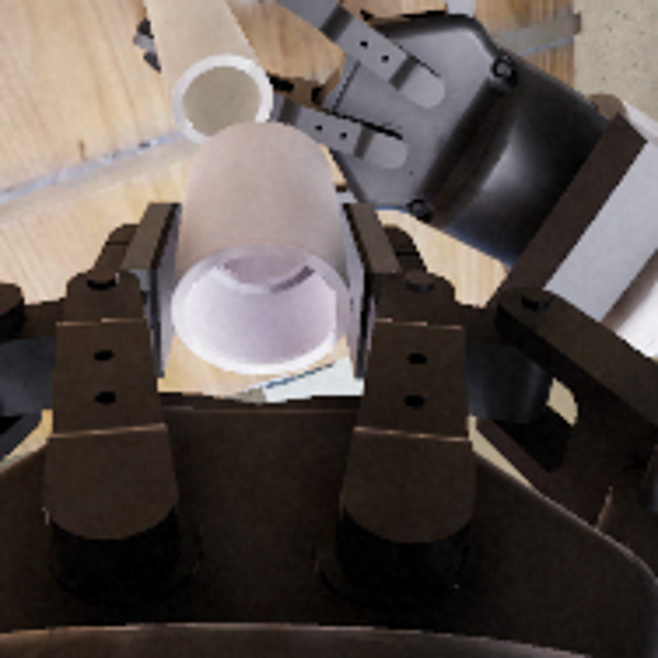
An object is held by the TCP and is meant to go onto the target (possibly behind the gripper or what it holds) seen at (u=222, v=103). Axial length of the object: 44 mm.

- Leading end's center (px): (260, 183)
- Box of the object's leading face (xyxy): [187, 119, 332, 241]
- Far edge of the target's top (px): (238, 144)
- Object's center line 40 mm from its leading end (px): (261, 301)
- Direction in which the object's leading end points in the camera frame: [0.04, -0.61, 0.79]
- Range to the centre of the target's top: 19.2 cm
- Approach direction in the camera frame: [-0.16, -0.59, 0.79]
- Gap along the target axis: 2.9 cm
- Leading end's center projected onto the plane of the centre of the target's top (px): (237, 125)
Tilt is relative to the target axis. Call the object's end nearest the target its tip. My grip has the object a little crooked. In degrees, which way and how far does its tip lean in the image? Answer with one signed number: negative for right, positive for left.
-11°
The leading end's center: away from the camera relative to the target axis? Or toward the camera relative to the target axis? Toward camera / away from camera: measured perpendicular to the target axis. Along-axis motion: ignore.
Away
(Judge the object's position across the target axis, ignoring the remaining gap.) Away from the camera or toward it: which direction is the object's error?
Away from the camera.
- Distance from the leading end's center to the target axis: 0.8 cm
